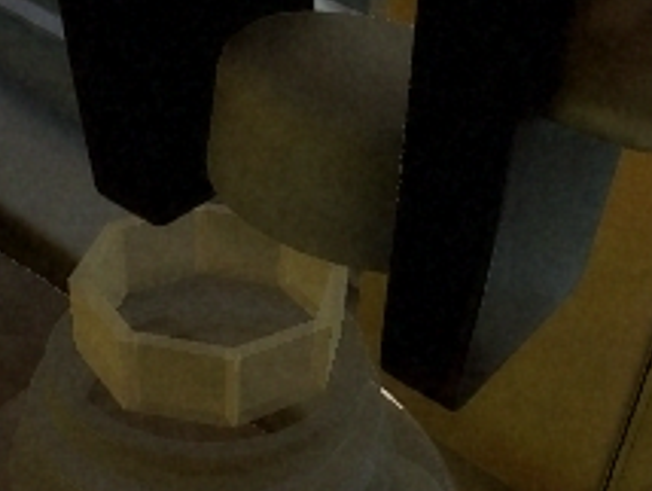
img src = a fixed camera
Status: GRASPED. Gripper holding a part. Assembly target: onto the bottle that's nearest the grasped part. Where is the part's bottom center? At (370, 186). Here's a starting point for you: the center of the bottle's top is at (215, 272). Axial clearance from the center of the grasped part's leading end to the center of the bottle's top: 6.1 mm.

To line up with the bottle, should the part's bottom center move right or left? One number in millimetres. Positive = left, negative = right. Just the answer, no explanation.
12.6

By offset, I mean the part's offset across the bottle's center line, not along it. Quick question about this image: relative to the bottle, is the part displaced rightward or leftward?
It's displaced rightward.

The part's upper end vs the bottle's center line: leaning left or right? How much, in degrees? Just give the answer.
right, 4°

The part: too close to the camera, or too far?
Too far

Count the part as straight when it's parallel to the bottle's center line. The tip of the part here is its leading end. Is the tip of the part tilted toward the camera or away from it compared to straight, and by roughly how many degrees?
Toward the camera, 2°

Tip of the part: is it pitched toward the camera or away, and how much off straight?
Toward, 2°

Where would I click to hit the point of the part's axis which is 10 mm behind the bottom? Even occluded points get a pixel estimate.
(392, 80)

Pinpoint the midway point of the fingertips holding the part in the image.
(342, 243)

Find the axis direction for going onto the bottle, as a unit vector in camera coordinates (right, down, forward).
[-0.18, 0.77, 0.62]

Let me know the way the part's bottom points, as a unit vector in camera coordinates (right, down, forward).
[-0.25, 0.78, 0.58]

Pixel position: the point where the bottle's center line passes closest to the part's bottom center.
(216, 210)

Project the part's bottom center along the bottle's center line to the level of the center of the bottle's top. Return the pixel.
(363, 244)
